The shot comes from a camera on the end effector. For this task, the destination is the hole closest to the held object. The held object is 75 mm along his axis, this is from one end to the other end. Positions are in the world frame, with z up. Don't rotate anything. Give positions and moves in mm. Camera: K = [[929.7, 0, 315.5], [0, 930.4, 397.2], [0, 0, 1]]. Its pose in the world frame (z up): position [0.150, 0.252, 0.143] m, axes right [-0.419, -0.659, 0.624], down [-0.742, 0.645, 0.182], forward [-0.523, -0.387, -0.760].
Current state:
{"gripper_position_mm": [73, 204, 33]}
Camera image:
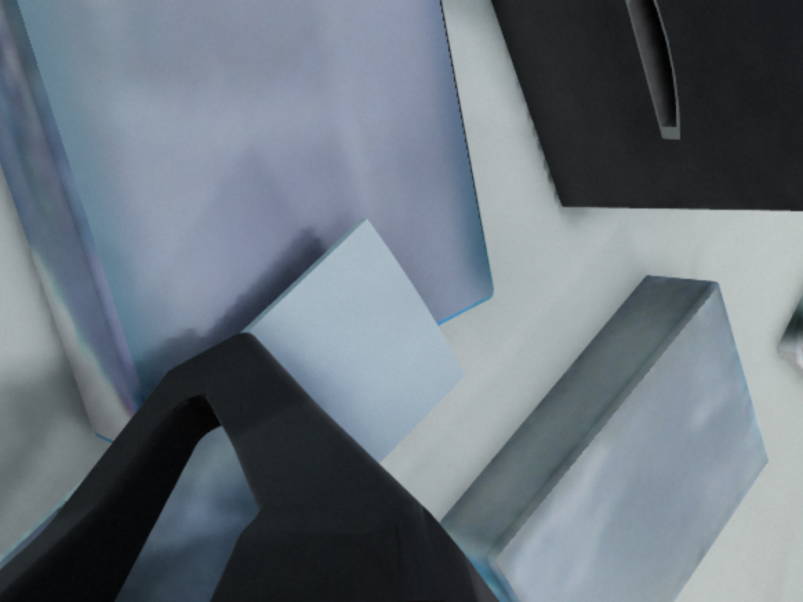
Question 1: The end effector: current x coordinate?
73 mm

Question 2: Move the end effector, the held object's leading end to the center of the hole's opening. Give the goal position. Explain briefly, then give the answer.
Now at [73, 204, 33]
Move by [3, -78, -3]
x: 73 + 3 = 76
y: 204 - 78 = 126
z: 33 - 3 = 30
Final answer: [76, 126, 30]
